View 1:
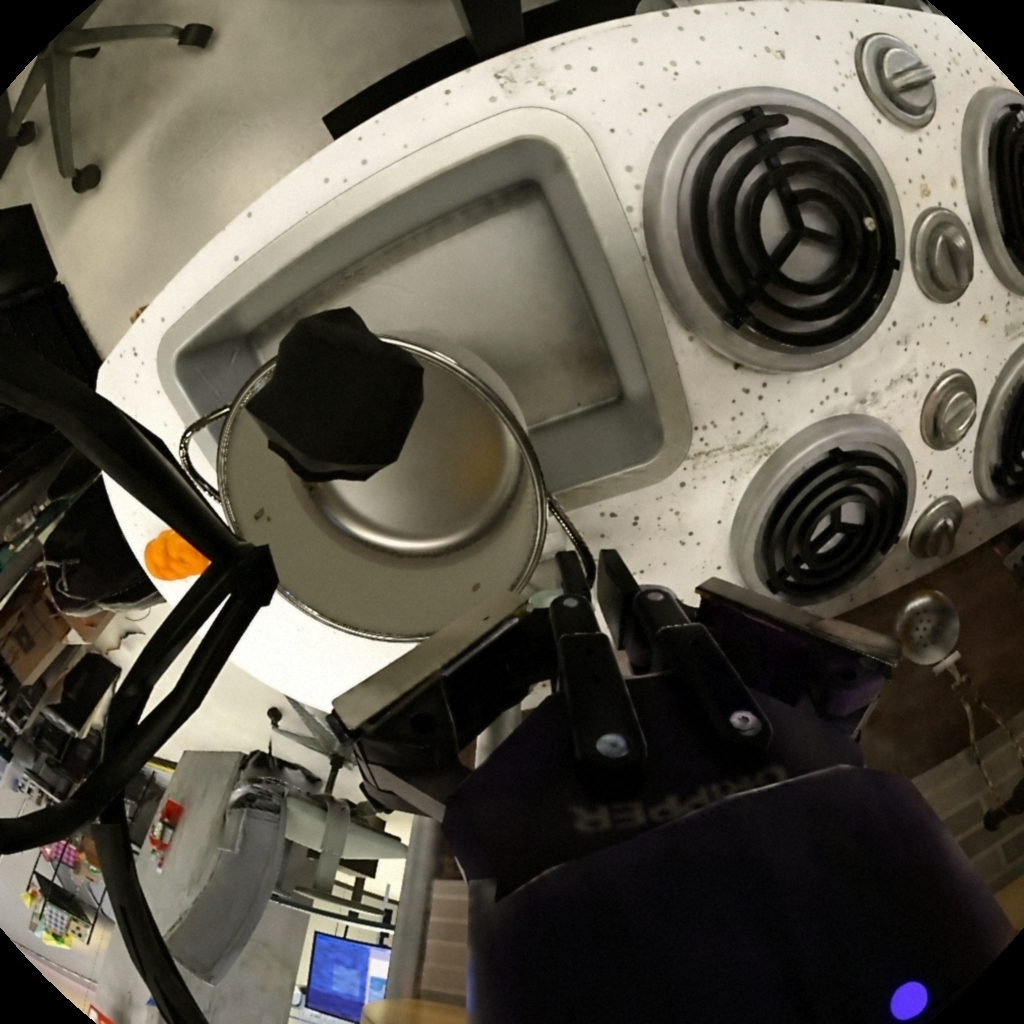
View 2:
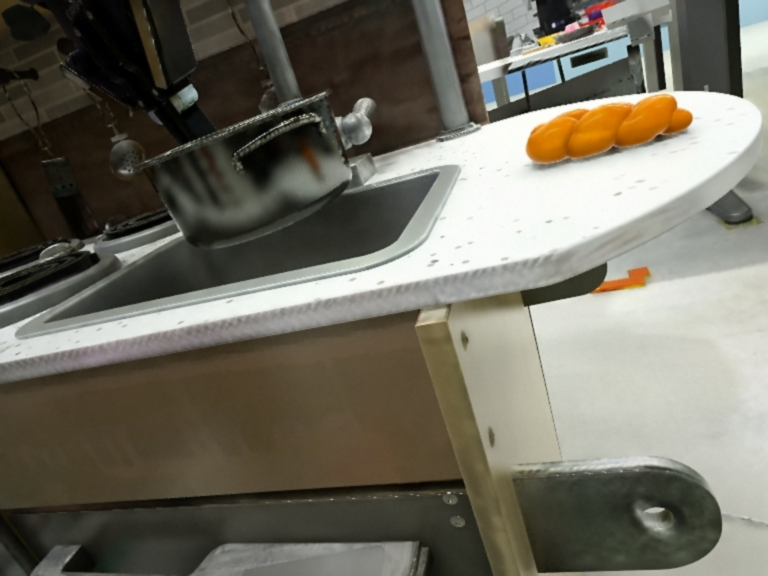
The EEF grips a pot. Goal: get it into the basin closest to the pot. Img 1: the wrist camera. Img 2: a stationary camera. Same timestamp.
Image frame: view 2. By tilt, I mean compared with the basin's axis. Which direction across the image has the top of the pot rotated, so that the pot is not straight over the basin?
Left
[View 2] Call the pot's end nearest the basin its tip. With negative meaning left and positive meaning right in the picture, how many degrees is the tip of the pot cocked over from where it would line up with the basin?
3°
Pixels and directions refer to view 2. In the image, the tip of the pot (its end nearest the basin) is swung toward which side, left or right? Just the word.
right
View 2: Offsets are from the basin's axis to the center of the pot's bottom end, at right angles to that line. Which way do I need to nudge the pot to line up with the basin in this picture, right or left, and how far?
Left, 18 mm
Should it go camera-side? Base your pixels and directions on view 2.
Yes.
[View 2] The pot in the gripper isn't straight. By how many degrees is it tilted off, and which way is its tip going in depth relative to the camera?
2°, tip away from the camera
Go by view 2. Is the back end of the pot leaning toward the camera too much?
Yes
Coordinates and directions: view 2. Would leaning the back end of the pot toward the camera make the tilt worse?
Yes
